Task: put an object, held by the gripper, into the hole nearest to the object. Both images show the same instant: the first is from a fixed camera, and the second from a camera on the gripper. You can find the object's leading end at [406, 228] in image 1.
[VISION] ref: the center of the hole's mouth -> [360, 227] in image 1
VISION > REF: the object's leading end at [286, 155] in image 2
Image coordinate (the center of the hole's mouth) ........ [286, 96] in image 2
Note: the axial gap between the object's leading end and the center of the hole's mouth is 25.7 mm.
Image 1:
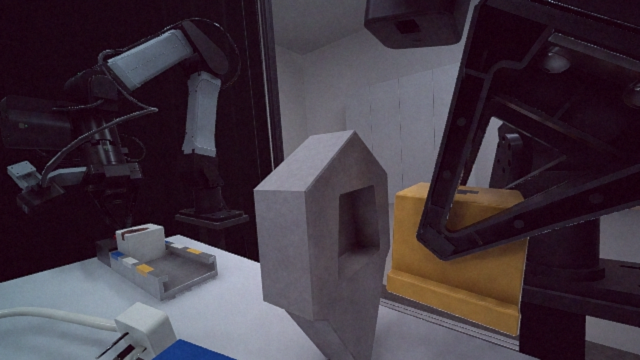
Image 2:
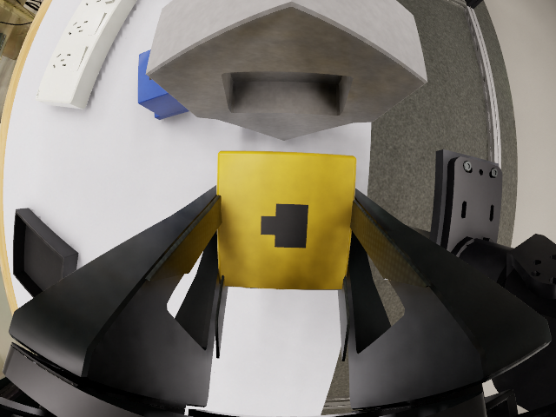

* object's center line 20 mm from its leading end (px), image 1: [449, 236]
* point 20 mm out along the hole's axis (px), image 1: [395, 231]
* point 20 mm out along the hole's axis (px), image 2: [285, 142]
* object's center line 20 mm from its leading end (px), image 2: [284, 205]
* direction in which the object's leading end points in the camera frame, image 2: [0.03, -0.99, -0.16]
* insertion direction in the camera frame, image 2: [0.02, -1.00, -0.07]
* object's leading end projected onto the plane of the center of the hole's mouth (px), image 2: [287, 94]
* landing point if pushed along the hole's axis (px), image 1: [360, 223]
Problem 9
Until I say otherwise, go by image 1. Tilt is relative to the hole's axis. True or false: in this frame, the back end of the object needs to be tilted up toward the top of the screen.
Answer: True
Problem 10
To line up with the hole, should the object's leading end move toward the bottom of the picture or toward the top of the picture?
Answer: down
